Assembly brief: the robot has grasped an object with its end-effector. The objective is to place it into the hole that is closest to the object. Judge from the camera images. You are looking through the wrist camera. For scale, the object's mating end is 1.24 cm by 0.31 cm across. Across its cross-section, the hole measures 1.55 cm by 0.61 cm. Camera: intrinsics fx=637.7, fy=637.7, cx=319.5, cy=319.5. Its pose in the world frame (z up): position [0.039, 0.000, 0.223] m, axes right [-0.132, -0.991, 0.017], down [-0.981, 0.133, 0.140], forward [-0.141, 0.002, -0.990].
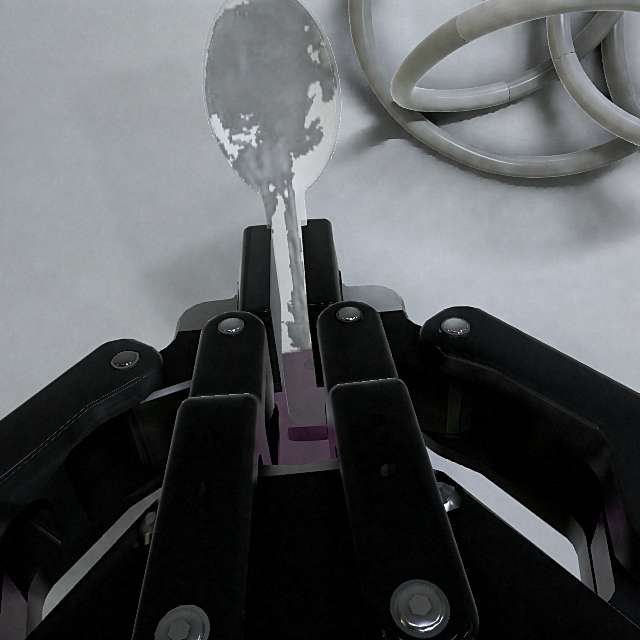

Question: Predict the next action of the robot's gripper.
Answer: Shift the object 2.2 mm away from the viewer. Then guide it straight in.

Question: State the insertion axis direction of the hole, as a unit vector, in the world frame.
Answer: [-0.87, 0.04, -0.49]

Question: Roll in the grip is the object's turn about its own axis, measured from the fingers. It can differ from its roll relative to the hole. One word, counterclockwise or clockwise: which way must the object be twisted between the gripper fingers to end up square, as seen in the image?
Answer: counterclockwise

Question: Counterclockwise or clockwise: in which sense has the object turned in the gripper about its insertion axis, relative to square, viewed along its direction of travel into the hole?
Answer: Clockwise

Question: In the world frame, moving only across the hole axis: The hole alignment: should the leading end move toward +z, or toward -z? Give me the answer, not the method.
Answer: -z

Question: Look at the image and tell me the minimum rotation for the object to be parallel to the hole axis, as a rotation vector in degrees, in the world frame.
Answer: [0, 1, 0]

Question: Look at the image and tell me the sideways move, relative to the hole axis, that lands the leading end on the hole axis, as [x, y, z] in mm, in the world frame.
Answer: [1.1, -0.1, -1.9]
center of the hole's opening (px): [312, 433]
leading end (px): [310, 423]
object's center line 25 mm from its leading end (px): [303, 362]
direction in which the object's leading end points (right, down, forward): [0.07, 0.78, 0.62]
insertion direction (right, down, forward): [0.07, 0.79, 0.61]
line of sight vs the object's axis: 42.4°
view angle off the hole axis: 42.6°
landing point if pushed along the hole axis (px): [312, 438]
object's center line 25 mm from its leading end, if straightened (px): [303, 360]
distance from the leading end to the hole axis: 2.2 mm
